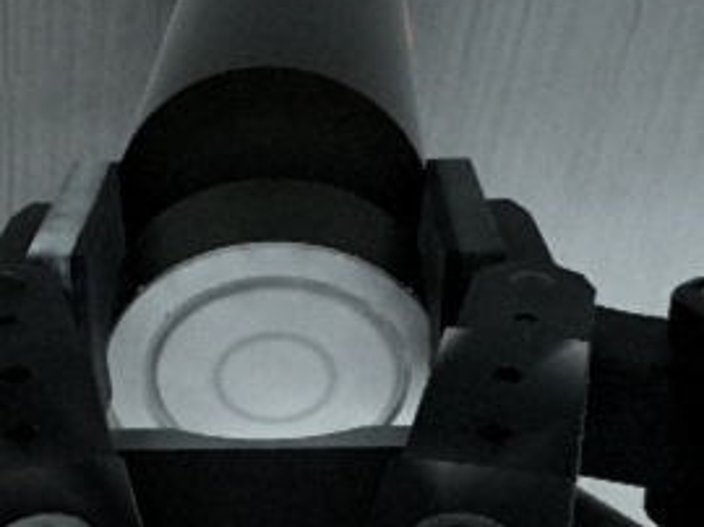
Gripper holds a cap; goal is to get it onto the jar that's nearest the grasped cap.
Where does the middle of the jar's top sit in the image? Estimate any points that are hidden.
(272,218)
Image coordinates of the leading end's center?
(274,309)
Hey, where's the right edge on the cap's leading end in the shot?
(432,319)
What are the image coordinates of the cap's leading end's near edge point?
(292,178)
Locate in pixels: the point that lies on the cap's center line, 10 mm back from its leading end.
(275,363)
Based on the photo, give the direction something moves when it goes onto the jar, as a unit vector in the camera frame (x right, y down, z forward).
[0.02, -0.50, 0.86]
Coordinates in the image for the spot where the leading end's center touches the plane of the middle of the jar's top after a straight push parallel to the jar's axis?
(276,288)
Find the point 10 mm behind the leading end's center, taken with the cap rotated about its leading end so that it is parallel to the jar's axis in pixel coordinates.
(269,353)
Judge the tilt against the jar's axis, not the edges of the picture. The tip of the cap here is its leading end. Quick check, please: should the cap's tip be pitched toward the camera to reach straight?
No
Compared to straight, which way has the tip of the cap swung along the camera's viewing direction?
Toward the camera
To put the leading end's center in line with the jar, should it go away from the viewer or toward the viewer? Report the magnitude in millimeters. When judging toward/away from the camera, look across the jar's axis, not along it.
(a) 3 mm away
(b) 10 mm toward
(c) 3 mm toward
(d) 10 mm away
b
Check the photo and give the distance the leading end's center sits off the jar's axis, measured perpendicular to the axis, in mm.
10
